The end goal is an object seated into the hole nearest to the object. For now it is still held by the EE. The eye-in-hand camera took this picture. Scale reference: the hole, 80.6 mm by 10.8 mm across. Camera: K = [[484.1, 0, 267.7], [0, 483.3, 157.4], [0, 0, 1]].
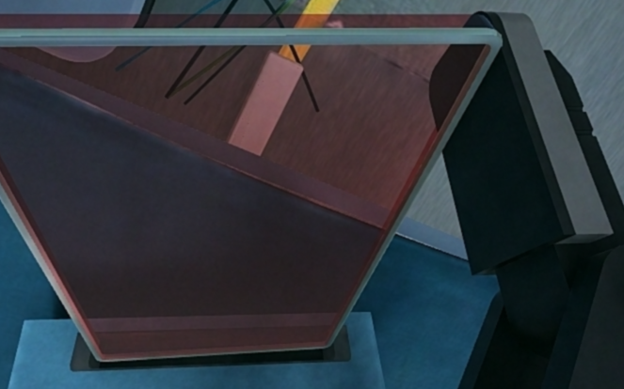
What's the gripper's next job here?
Swing the object's rear end 4° toward the camera, pivoting on its leading end. Then guide it straight in.
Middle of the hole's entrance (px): (215, 346)
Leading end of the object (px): (217, 347)
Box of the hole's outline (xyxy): [87, 327, 335, 368]
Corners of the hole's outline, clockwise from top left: (92, 334), (331, 327), (335, 359), (87, 368)
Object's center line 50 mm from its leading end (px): (219, 275)
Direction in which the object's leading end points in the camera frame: [-0.09, 0.66, 0.75]
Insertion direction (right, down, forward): [-0.11, 0.61, 0.79]
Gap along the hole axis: 2.5 mm
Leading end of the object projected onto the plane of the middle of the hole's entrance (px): (217, 349)
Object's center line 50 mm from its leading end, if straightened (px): (224, 287)
